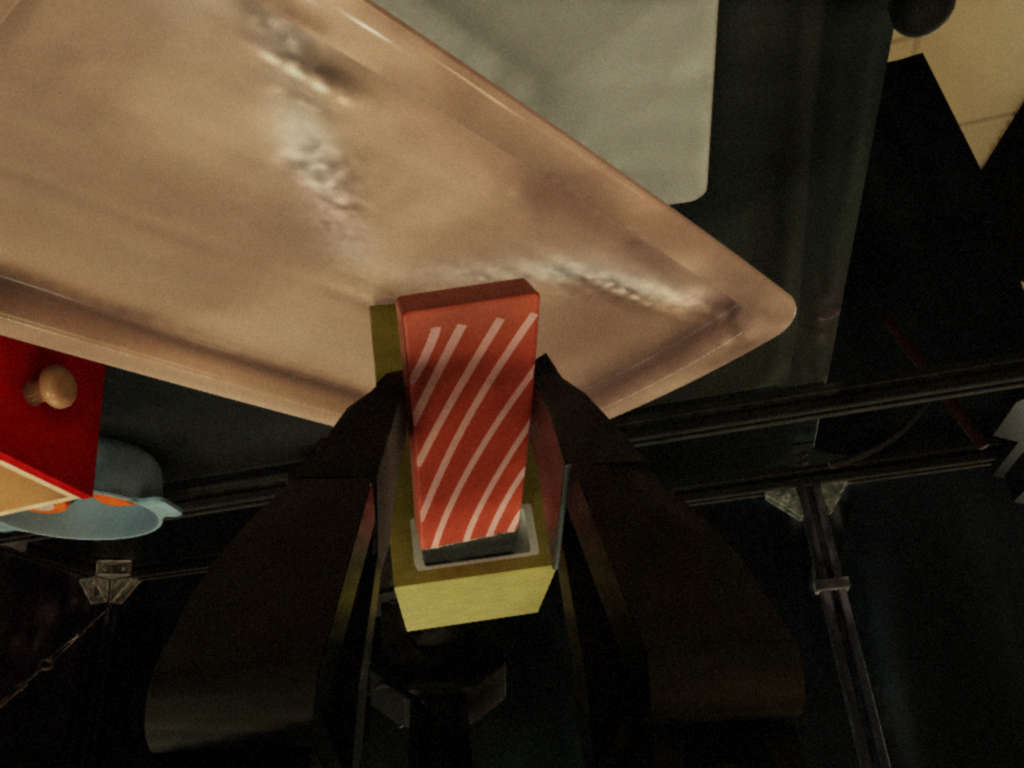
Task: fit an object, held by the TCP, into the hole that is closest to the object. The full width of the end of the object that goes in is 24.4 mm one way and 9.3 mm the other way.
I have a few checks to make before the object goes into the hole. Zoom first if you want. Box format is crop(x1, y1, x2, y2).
crop(220, 220, 630, 630)
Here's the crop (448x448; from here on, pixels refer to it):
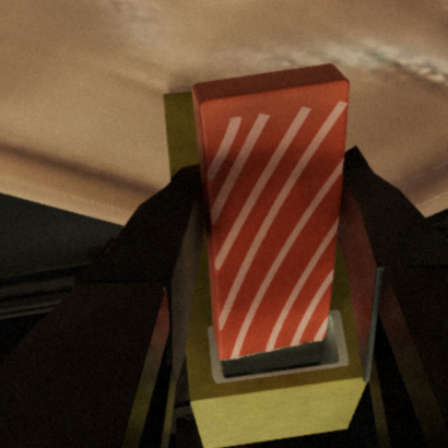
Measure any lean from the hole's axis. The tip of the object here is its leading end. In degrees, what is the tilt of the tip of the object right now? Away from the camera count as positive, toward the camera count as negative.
-12.9°
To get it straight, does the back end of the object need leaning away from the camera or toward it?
Toward the camera
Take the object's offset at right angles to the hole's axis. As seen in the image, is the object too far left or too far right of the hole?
Too far left
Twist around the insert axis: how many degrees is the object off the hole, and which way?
5.5°, counterclockwise
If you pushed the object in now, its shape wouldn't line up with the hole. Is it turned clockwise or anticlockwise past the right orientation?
It's turned anticlockwise past it.
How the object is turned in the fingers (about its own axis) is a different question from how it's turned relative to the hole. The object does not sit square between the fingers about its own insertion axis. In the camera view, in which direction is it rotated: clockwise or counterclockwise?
Counterclockwise
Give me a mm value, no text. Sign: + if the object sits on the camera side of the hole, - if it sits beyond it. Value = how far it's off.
-1.5
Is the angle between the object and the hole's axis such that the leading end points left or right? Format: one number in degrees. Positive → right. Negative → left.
1.1
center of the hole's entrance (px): (278, 345)
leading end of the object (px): (269, 334)
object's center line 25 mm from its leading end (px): (269, 271)
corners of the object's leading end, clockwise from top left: (212, 329), (316, 308), (326, 340), (219, 362)
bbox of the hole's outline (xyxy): [216, 314, 339, 378]
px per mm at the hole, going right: 4.4
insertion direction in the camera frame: [-0.06, 0.46, 0.88]
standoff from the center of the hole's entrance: 3.1 mm
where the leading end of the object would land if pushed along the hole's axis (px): (269, 338)
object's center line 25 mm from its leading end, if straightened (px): (270, 296)
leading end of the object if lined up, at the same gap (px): (278, 341)
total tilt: 12.9 degrees
